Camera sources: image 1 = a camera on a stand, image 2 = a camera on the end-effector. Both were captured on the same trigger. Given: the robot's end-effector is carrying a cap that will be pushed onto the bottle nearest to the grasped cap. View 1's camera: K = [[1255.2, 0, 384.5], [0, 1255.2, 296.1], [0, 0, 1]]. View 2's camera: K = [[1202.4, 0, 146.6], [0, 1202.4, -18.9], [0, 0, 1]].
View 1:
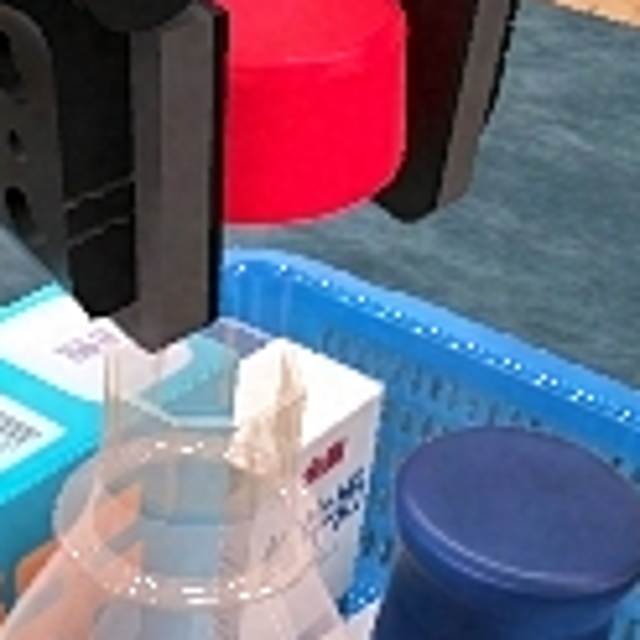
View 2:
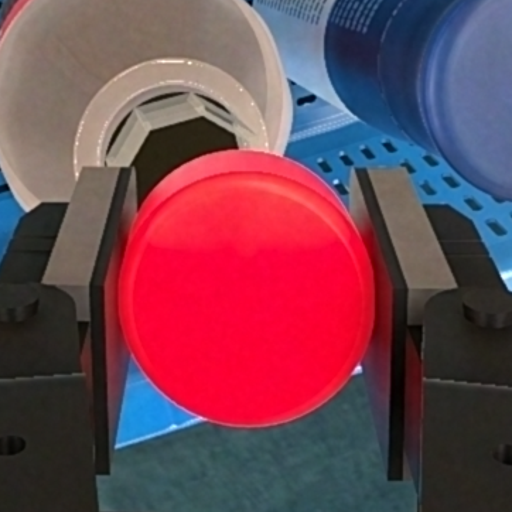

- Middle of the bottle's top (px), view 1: [205, 367]
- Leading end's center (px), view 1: [262, 159]
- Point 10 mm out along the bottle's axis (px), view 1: [212, 292]
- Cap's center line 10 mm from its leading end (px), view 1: [258, 70]
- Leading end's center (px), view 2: [242, 262]
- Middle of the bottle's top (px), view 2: [193, 185]
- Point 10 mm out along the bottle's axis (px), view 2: [204, 202]
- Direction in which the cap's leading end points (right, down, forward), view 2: [0.04, -0.04, 1.00]
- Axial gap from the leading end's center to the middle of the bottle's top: 27.2 mm
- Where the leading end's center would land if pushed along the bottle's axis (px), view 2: [206, 209]
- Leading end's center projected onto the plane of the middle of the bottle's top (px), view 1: [238, 377]
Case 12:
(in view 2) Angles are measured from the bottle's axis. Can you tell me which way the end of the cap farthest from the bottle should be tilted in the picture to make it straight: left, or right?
Right
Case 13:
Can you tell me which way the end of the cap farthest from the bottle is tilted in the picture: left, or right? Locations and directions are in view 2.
Left
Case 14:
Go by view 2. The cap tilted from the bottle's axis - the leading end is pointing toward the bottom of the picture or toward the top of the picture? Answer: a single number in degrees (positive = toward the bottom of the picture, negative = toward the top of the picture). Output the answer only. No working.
1
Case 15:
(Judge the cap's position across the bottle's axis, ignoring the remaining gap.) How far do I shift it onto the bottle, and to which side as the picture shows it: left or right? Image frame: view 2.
2.0 mm to the left
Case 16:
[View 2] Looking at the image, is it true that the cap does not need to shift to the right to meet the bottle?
Yes
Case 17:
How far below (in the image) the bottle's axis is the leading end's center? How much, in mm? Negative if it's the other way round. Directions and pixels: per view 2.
3.6
